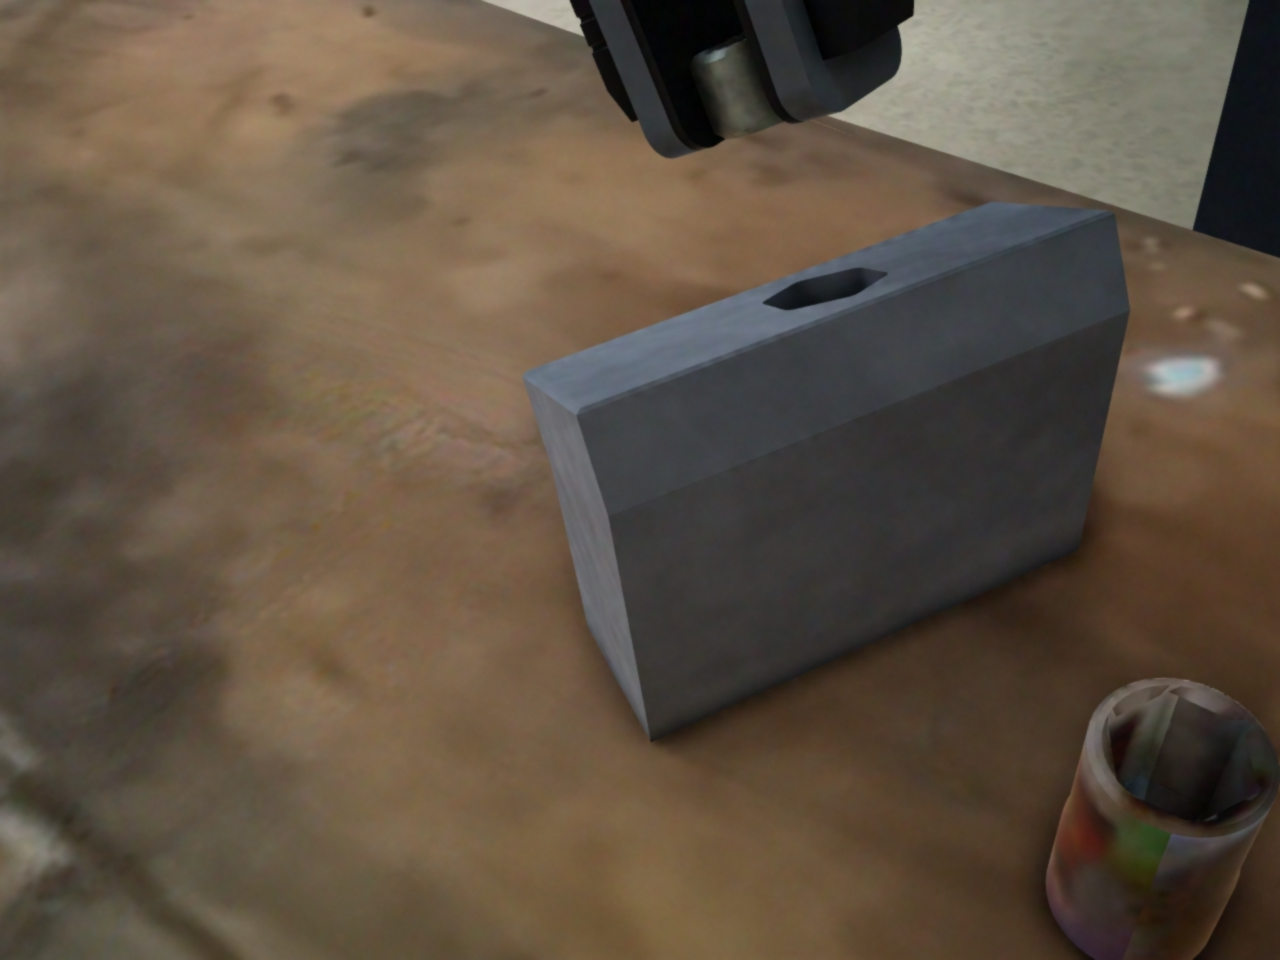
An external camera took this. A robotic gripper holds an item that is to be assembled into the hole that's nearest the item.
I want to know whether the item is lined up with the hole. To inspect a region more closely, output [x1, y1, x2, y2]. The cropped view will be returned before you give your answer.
[600, 30, 930, 360]
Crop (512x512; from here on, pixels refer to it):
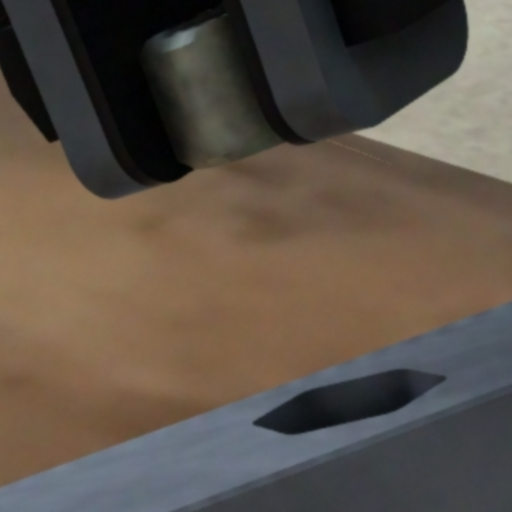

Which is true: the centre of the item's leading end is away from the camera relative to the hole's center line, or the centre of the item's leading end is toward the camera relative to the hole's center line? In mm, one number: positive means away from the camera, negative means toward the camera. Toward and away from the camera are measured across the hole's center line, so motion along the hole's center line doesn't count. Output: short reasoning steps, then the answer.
Leading end at (272, 134), hole at (348, 400)
Gap along the axis ≈ 24.3 mm
Pushed straight in, it lands at (338, 406)
Its miss has a component of 3.5 px toward the camera
Scale that way ≈ 2.61 px/mm
Offset = 3.5 / 2.61 = 1.3 mm
Answer: -1.3

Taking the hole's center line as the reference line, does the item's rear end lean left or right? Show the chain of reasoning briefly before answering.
Leading end at (272, 134)
10 mm back along its center line: (231, 19)
If it were straight, that would be at (244, 15)
The difference has a component of 13.4 px left
At about 12.19 px/mm, that's 13.4 / 12.19 = 1.1 mm
Its rear end leans asin(1.1 / 10) = 6° that way, so its leading end points right
Answer: left

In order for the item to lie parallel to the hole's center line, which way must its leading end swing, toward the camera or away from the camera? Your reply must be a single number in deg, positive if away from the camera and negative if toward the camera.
-2
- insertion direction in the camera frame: [0.27, 0.90, 0.33]
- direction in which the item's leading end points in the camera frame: [0.38, 0.86, 0.34]
